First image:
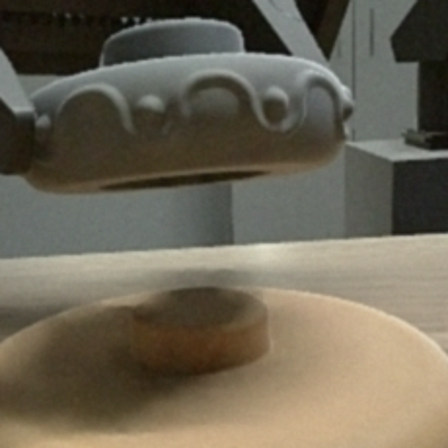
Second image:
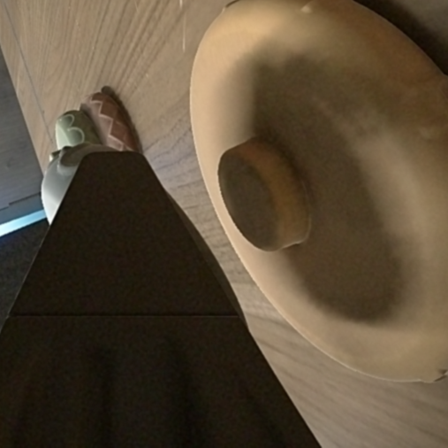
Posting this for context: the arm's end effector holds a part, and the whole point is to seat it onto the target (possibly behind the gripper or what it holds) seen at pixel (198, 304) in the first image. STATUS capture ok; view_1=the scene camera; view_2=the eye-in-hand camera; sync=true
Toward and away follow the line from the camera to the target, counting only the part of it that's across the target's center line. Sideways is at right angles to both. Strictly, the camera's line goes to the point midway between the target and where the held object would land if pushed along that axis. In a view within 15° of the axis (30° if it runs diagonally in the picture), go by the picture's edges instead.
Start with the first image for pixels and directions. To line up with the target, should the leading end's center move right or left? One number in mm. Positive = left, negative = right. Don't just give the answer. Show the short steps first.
Leading end at [184, 180], target at [198, 304]
Gap along the axis ≈ 22.8 mm
Pushed straight on, it lands at [190, 298]
Its miss has a component of 7.3 px left
Scale that way ≈ 5.27 px/mm
Offset = 7.3 / 5.27 = 1.4 mm
Answer: -1.4
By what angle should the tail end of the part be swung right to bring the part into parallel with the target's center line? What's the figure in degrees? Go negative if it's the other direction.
2
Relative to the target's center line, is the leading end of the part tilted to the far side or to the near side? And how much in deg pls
12° to the near side
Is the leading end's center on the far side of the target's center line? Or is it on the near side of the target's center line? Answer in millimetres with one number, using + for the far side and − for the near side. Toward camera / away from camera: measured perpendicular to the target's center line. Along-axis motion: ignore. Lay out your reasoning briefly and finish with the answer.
The first image: leading end at [184, 180], target at [198, 304]
The second image: leading end at [166, 252], target at [244, 201]
Let g be the gap along the axis, d the offset away from the first image's camera, and s the offset to the right in the first image
s ≈ -1.4 mm
In the first image it looks 22.9 mm out along the axis: 0.95 g + 0.31 d = 22.9
In the second image it looks 3.9 mm across the axis (down is positive): 1.0 d - 0.08 s = 3.9
Solving: g = 22.9 mm, d = 3.8 mm
Answer: 3.8
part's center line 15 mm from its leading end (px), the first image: [176, 99]
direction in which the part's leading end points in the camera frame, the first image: [0.09, 1.00, 0.04]
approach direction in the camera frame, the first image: [0.06, 0.97, 0.24]
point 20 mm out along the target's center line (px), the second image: [169, 231]
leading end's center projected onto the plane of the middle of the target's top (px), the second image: [252, 216]
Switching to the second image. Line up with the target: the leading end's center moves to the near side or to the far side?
far side
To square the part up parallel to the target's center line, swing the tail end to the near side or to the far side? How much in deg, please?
1° to the far side
